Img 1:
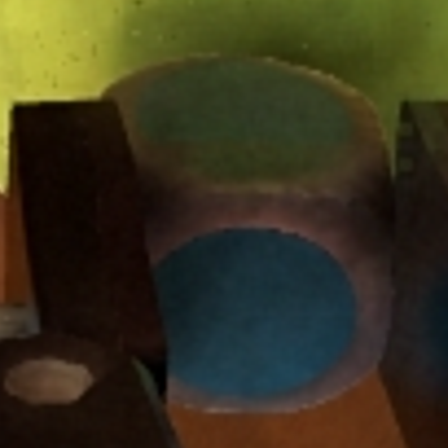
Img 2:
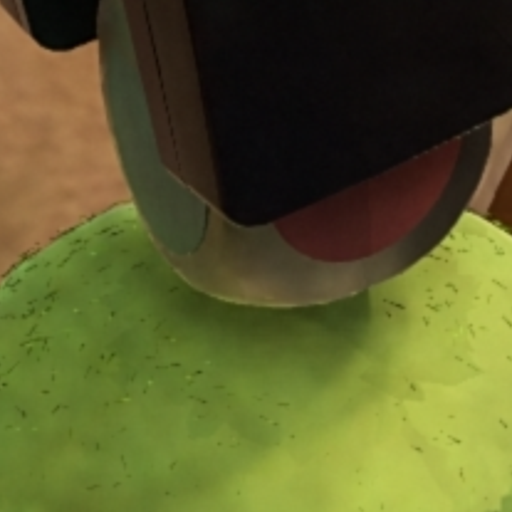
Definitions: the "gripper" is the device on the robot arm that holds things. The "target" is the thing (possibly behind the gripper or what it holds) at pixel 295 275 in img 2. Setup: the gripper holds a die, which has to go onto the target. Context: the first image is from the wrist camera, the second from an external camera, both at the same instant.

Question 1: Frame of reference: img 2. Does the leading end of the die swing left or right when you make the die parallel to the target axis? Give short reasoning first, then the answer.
Leading end at [296, 221]
10 mm back along its center line: [282, 82]
If it were straight, that would be at [302, 94]
The difference has a component of 20.9 px left
At about 16.3 px/mm, that's 20.9 / 16.3 = 1.3 mm
Its back end leans asin(1.3 / 10) = 7° that way, so its leading end points right
=> Left

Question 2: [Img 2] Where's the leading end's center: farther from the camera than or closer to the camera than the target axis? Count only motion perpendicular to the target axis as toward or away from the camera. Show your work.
Img 2: leading end at [296, 221], target at [295, 275]
Img 1: leading end at [221, 157], target at [251, 129]
Let g be the gap along the axis, d the offset away from img 2's camera, and s the offset to the right in img 2
s ≈ -0.1 mm
In img 2 it looks 3.4 mm out along the axis: 0.75 g + 0.66 d = 3.4
In img 1 it looks -2.0 mm across the axis (right is positive): 0.88 d - 0.48 s = -2.0
Solving: g = 6.6 mm, d = -2.3 mm
=> Closer

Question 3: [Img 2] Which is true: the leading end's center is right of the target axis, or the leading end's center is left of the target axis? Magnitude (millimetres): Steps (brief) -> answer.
Leading end at [296, 221], target at [295, 275]
Gap along the axis ≈ 6.5 mm
Pushed straight on, it lands at [293, 299]
Its miss has a component of 1.1 px left
Scale that way ≈ 15.24 px/mm
Offset = 1.1 / 15.24 = 0.1 mm
=> 0.1 mm left

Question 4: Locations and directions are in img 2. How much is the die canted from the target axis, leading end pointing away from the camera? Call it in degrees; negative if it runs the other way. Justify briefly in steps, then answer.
If it were straight, the die would be seen about 50° from end-on
It's seen about 59° from end-on
Its back end leans 59 - 50 = 9° farther from the camera, so its leading end points closer to the camera
=> -9
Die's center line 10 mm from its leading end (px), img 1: [239, 226]
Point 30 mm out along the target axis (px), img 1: [226, 356]
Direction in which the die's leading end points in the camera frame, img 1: [0.00, -0.50, 0.87]
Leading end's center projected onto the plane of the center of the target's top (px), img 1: [227, 114]
